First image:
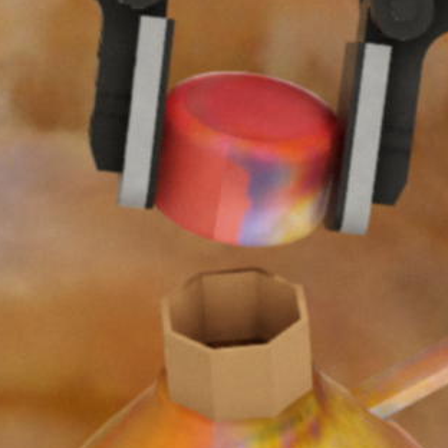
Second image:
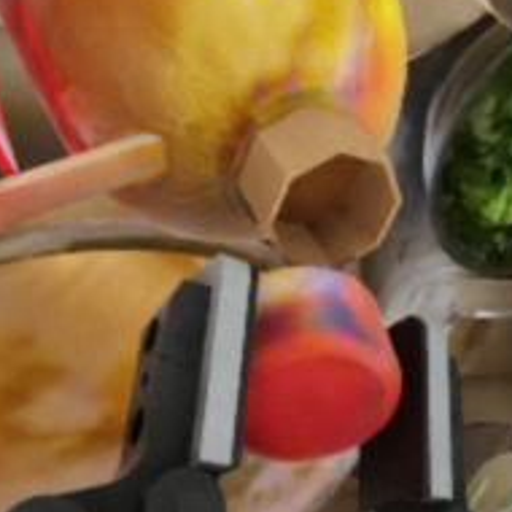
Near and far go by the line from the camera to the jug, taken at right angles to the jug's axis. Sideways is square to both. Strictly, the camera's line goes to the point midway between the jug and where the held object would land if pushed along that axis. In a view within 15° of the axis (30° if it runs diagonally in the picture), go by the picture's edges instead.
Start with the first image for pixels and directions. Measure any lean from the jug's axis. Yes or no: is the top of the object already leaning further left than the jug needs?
no
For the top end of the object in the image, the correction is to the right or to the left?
left
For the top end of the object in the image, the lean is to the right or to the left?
right
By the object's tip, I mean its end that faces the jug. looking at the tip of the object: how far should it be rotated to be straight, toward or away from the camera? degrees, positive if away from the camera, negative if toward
+4°
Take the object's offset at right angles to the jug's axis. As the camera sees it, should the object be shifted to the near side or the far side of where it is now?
the near side
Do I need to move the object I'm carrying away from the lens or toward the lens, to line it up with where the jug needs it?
I need to move it toward the lens.
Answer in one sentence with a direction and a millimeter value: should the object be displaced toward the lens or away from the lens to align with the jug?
It should be displaced 23.9 mm toward the lens.
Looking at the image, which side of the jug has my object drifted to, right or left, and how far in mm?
Right, 1.9 mm
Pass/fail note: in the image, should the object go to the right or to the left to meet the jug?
To the left
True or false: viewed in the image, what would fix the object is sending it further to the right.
False
